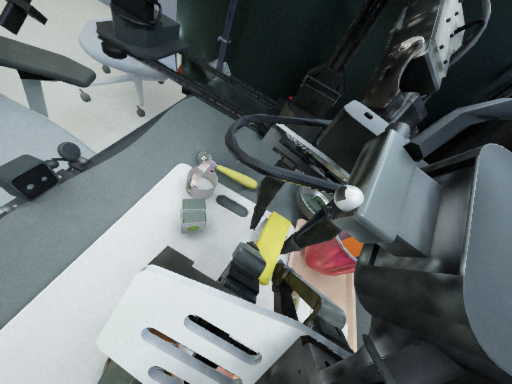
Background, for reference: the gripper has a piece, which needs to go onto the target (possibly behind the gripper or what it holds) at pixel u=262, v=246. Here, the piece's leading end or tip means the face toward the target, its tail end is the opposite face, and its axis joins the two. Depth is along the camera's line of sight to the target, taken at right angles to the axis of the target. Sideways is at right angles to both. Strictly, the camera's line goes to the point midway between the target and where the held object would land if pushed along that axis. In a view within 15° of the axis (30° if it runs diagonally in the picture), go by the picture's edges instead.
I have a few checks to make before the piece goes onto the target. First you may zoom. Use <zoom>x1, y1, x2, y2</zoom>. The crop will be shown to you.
<zoom>190, 220, 310, 340</zoom>
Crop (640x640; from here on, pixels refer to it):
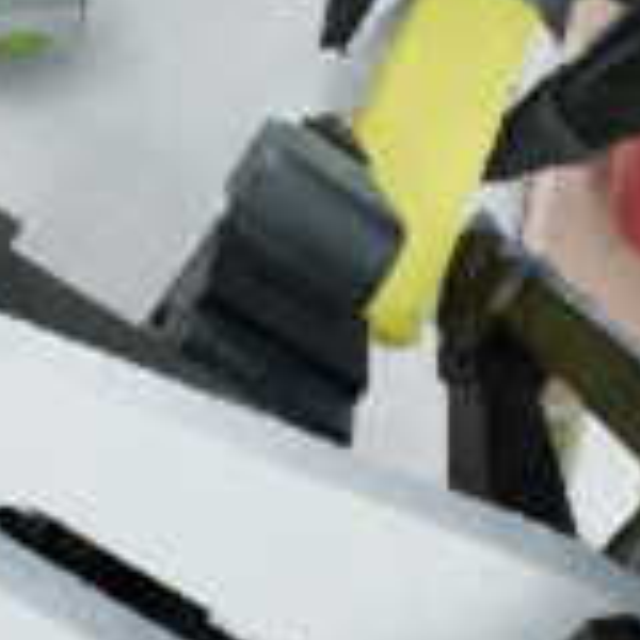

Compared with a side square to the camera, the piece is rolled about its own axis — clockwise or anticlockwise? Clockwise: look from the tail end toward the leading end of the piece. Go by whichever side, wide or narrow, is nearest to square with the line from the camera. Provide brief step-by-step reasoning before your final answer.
Across its leading end, its midline runs from (360, 108) to (462, 174)
Square to the camera, that would run from (382, 85) to (442, 199)
So it's rolled about 33° anticlockwise
Final answer: Anticlockwise

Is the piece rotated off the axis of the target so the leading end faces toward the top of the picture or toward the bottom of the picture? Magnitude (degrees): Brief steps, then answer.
Leading end at (411, 141)
10 mm back along its center line: (434, 128)
If it were straight, that would be at (433, 123)
The difference has a component of 4.5 px toward the bottom of the picture
At about 5.32 px/mm, that's 4.5 / 5.32 = 0.8 mm
Its tail end leans asin(0.8 / 10) = 5° that way, so its leading end points toward the top of the picture
Final answer: Up, 5 degrees

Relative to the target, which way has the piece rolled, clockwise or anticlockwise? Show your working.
Across its leading end, its midline runs from (360, 108) to (462, 174)
Matched to the target, that would run from (367, 97) to (456, 185)
So it's rolled about 13° anticlockwise
Final answer: Anticlockwise

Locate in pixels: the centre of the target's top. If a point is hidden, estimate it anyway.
(389, 141)

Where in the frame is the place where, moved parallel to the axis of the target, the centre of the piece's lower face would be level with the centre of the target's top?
(391, 158)
